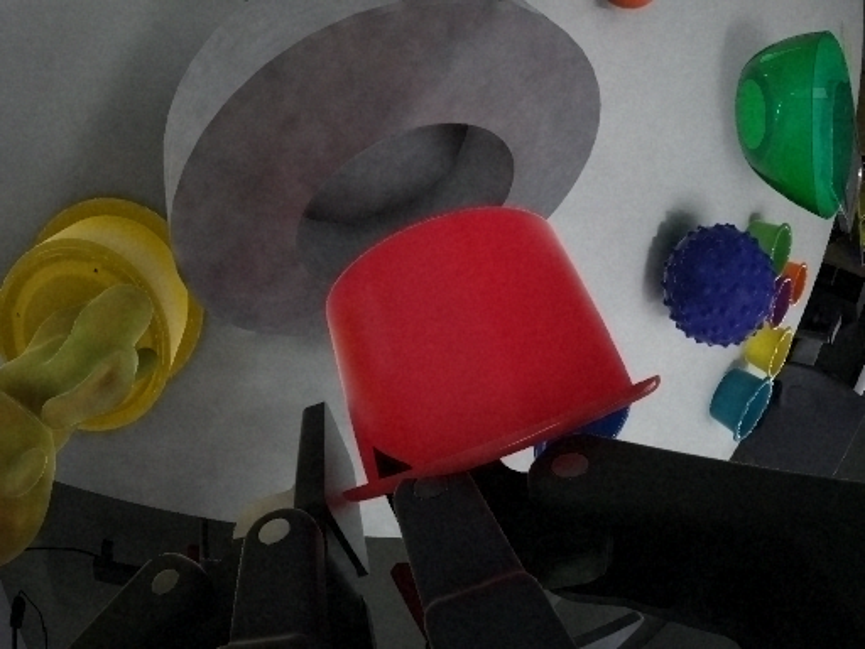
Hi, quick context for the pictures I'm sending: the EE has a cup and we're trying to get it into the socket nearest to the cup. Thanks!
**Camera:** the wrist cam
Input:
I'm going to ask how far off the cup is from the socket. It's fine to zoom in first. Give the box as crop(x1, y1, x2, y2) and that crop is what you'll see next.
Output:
crop(160, 70, 640, 550)
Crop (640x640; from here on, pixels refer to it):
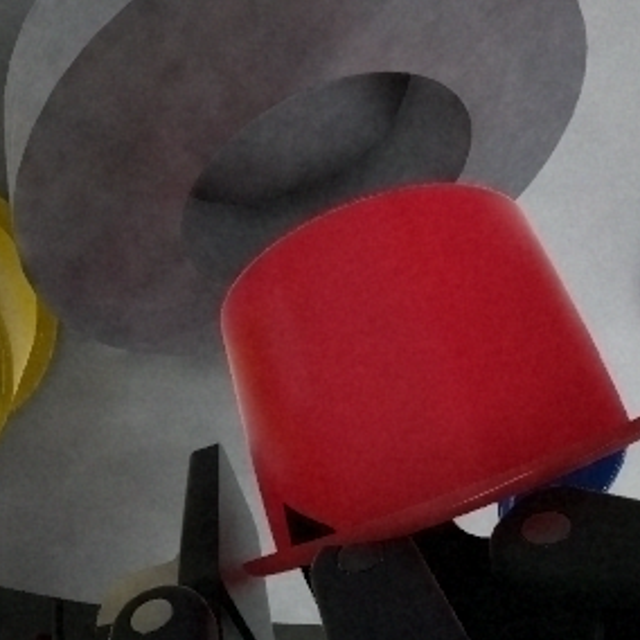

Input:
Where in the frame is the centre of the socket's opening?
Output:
(334, 197)

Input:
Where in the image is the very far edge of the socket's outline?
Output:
(368, 258)

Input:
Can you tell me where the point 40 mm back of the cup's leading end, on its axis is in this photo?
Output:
(455, 490)

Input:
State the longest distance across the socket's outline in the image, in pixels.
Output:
316 px

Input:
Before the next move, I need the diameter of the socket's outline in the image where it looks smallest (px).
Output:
179 px

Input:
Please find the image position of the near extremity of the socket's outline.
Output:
(281, 101)

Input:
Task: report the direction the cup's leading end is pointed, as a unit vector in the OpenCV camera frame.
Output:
[-0.31, -0.89, 0.32]

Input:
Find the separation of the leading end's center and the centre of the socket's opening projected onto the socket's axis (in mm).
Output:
18.1 mm

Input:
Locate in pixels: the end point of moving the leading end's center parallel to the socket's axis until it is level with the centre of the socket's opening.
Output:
(334, 199)

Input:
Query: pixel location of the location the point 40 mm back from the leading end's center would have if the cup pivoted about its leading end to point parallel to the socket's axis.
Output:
(482, 477)

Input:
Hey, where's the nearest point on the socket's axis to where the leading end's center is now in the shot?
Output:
(376, 272)

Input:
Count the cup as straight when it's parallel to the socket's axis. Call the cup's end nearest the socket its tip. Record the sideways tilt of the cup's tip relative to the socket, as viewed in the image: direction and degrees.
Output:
Right, 6.9°

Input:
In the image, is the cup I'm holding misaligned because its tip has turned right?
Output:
Yes
